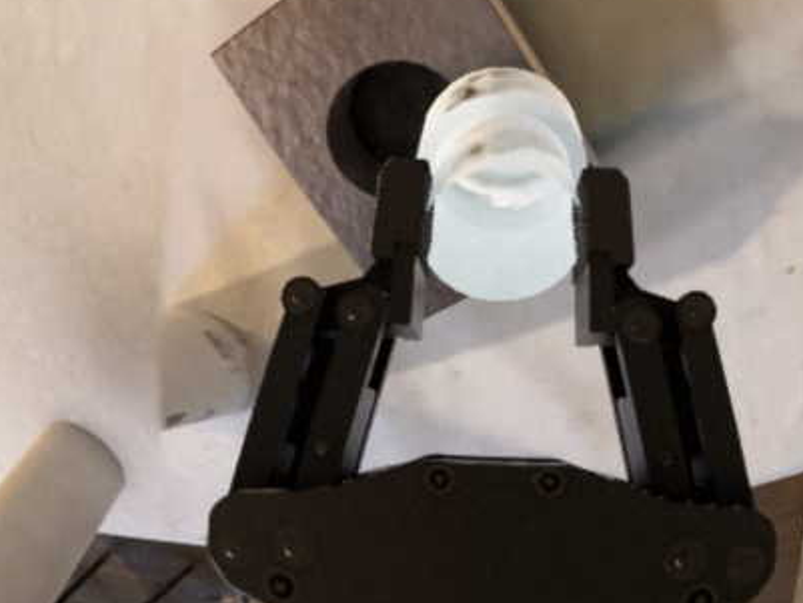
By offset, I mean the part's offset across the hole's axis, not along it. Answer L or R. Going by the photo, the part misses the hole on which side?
R
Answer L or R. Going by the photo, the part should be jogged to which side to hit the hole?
L
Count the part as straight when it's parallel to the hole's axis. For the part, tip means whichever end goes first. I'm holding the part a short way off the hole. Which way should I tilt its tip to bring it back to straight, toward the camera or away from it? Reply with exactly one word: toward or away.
away
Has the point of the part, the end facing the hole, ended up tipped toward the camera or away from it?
Toward the camera
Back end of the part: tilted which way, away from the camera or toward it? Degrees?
Away from the camera, 8°
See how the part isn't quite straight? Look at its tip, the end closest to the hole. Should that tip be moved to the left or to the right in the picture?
Right
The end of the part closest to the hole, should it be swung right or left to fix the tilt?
It should be swung right.
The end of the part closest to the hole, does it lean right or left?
It leans left.
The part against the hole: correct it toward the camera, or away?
away
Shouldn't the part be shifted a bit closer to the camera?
No
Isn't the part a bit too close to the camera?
Yes
